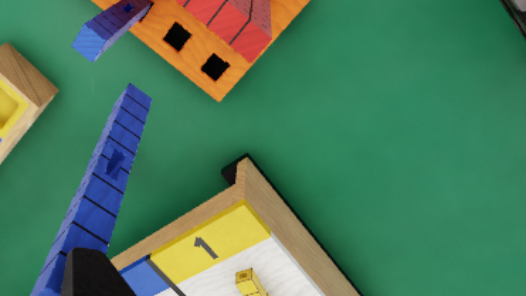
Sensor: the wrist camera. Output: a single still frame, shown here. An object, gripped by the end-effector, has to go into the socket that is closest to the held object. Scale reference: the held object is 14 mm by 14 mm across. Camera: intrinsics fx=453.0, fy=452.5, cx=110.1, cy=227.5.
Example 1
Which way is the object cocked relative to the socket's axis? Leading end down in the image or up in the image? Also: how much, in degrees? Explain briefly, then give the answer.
Leading end at (133, 101)
50 mm back along its center line: (115, 150)
If it were straight, that would be at (106, 141)
The difference has a component of 8.1 px down in the image
At about 2.16 px/mm, that's 8.1 / 2.16 = 3.7 mm
Its rear end leans asin(3.7 / 50) = 4° that way, so its leading end points up in the image
=> Up, 4 degrees

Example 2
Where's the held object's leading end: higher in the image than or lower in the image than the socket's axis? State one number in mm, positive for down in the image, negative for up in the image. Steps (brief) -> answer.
Leading end at (133, 101), socket at (176, 37)
Gap along the axis ≈ 132.7 mm
Pushed straight in, it lands at (174, 40)
Its miss has a component of 3.1 px down in the image
Scale that way ≈ 1.43 px/mm
Offset = 3.1 / 1.43 = 2.2 mm
=> +2.2

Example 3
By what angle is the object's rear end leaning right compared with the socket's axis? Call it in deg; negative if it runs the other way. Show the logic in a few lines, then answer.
Leading end at (133, 101)
50 mm back along its center line: (115, 150)
If it were straight, that would be at (106, 141)
The difference has a component of 8.6 px right
At about 2.28 px/mm, that's 8.6 / 2.28 = 3.8 mm
Its rear end leans asin(3.8 / 50) = 4° that way, so its leading end points left
=> +4

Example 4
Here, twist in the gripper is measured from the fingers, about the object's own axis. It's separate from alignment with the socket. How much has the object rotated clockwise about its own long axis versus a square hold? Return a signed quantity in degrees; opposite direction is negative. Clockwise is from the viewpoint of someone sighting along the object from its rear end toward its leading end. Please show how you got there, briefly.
Across its leading end, its midline runs from (122, 92) to (144, 109)
Square in the fingers, that would run from (122, 93) to (144, 108)
So it's rolled about 1° clockwise
=> +1
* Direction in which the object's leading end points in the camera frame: [0.19, -0.63, 0.75]
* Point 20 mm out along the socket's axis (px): (172, 43)
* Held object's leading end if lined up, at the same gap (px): (136, 97)
